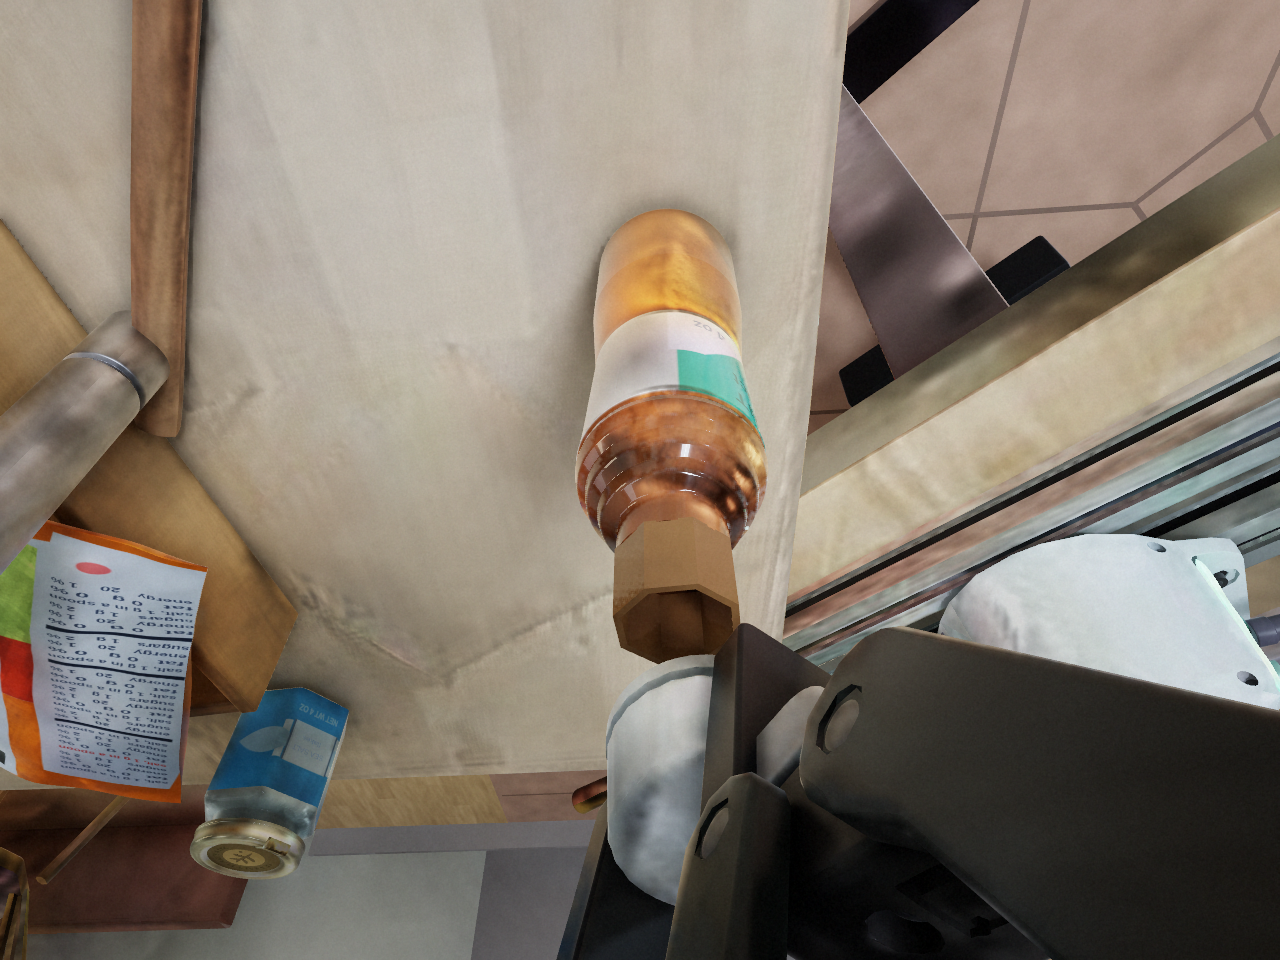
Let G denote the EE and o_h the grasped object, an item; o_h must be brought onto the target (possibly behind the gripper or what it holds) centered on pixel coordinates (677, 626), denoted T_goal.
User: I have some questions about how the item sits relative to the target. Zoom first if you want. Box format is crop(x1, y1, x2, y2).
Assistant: crop(450, 490, 880, 920)
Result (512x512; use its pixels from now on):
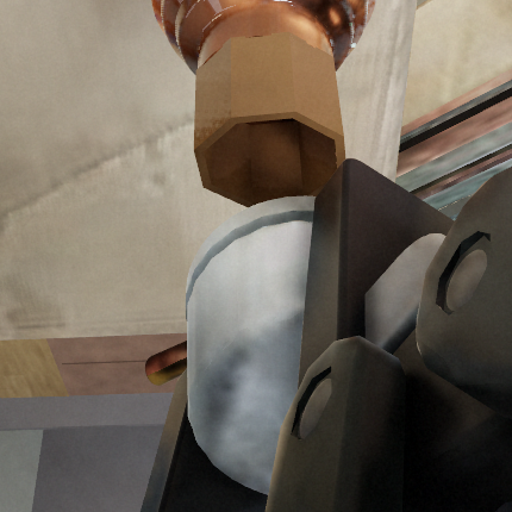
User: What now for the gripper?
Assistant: Tilt the item's rear end 20° further from the camera, pivoting on its leading end. Shift the item 2.9 mm to the left and 3.7 mm further from the camera. Then guide it straight on.
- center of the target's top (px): (271, 162)
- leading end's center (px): (299, 291)
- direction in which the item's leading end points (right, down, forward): [0.00, -0.36, 0.93]
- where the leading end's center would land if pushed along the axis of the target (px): (289, 146)
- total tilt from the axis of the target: 20°
